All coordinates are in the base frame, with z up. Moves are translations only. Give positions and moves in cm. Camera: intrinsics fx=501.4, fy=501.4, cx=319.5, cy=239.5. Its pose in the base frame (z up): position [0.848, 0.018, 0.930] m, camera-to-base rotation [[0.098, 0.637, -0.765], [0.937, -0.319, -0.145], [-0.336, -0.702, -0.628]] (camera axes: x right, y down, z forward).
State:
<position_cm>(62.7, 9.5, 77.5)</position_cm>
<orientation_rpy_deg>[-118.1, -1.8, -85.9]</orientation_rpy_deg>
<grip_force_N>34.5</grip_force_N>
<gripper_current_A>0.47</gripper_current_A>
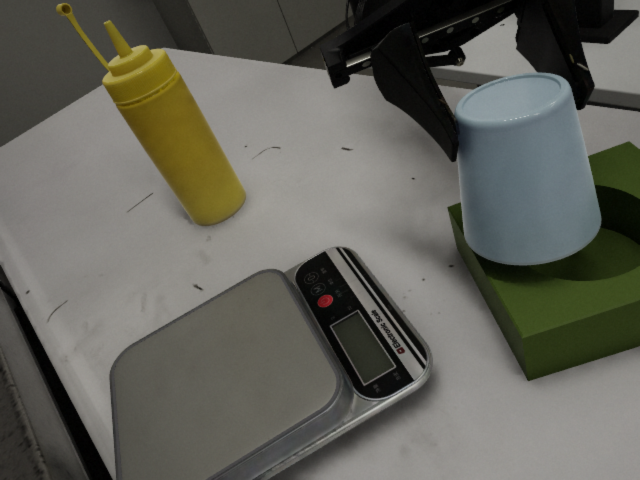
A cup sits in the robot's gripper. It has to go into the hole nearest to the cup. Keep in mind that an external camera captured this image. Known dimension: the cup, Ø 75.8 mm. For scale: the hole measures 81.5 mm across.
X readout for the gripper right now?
62.7
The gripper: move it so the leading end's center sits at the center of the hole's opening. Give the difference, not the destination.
(0.4, 2.7, -1.3)
